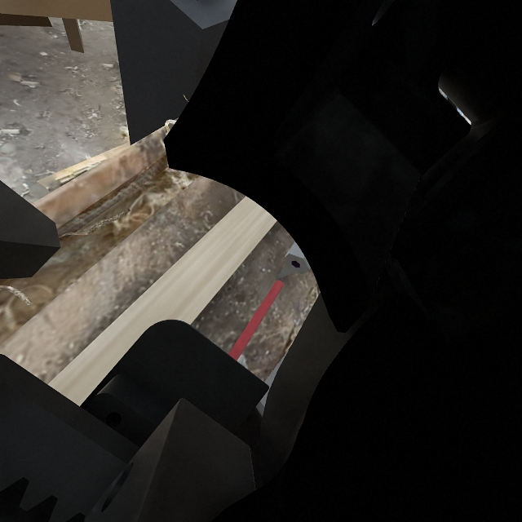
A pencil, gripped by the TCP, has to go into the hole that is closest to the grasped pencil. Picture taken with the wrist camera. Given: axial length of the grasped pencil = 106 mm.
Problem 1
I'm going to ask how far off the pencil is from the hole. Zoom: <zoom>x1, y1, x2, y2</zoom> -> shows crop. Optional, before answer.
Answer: <zoom>240, 230, 340, 330</zoom>
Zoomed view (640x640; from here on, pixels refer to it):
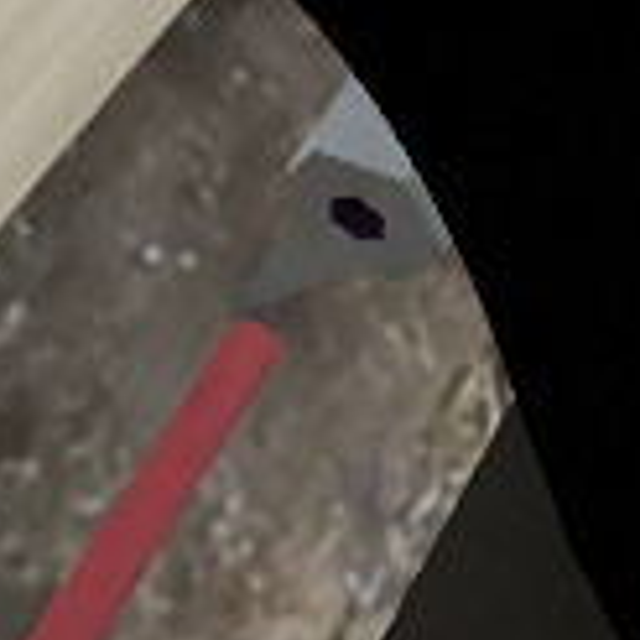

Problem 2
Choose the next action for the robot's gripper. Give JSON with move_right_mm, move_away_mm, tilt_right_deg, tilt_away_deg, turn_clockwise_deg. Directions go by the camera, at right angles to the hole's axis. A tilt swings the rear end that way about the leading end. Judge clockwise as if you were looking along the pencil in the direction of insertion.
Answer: {"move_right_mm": 2.0, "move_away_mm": 3.6, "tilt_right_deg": -1, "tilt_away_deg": 0, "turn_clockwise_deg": 0}
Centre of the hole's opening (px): (356, 218)
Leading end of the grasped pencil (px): (257, 337)
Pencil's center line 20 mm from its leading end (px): (160, 489)
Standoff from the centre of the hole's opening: 22 mm
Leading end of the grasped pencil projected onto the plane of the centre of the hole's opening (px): (352, 194)
